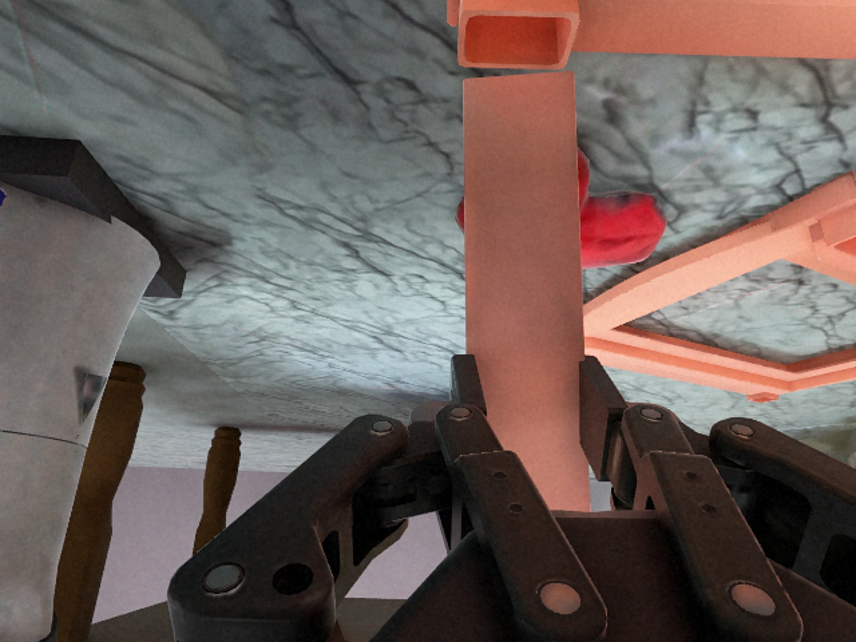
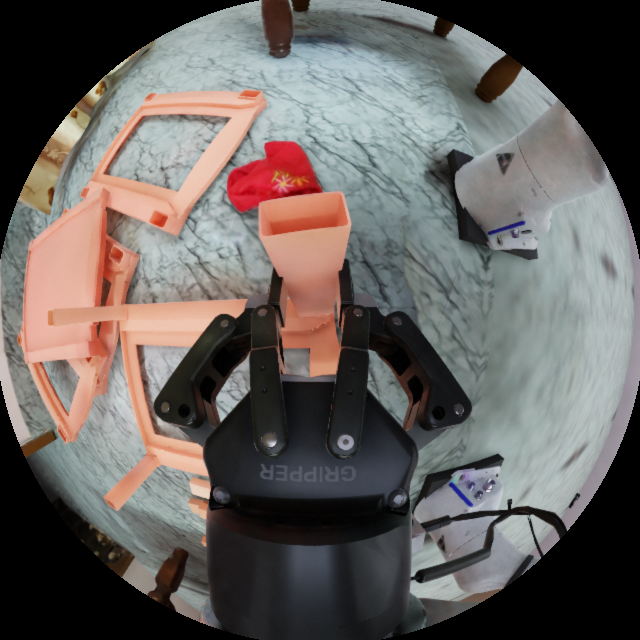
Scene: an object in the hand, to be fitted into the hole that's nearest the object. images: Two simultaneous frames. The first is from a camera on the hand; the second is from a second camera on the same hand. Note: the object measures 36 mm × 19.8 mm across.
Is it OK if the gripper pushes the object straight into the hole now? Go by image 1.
Not yet. Tilt the object's rear end 15 deg nearer to the camera, pivoting on its leading end. Turn it 7 deg clockwise, as seen from its rear end. Then slide it straight in.
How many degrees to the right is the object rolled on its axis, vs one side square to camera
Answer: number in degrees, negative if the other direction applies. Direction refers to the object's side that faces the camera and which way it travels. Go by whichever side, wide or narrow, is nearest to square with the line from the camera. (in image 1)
3
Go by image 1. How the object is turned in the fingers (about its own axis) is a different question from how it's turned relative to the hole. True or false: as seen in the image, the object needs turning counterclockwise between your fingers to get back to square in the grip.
False
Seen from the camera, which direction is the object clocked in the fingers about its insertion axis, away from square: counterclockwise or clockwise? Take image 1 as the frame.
counterclockwise
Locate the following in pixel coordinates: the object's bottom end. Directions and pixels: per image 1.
(516, 91)
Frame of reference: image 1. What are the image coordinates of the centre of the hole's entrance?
(516, 41)
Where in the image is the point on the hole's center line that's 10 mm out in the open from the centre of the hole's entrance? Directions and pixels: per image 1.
(516, 62)
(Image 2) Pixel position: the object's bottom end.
(314, 306)
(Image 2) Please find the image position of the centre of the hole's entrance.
(314, 306)
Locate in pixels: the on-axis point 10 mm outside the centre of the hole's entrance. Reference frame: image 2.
(314, 306)
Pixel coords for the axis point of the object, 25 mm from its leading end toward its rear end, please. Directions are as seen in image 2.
(314, 300)
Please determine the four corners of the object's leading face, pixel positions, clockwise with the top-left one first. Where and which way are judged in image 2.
(297, 300), (330, 295), (333, 313), (299, 318)
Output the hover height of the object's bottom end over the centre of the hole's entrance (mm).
22.5
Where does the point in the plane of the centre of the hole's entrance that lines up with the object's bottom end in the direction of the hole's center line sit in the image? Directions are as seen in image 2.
(314, 306)
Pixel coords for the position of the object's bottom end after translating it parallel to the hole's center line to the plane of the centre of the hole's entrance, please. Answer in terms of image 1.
(515, 42)
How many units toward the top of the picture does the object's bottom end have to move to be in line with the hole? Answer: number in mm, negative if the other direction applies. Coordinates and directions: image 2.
-0.4
